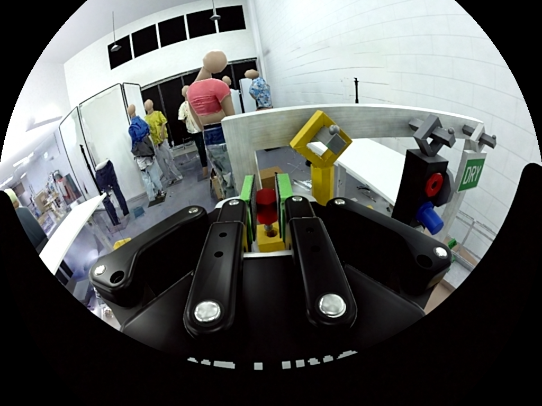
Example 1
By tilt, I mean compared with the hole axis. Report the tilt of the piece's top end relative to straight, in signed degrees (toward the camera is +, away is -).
+11°
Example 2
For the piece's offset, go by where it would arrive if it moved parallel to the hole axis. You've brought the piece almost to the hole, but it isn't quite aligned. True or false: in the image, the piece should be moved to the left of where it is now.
False
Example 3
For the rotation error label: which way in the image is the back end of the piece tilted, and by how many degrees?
Right, 4°
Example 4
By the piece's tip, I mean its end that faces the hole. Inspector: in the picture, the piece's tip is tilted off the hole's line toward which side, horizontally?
Left
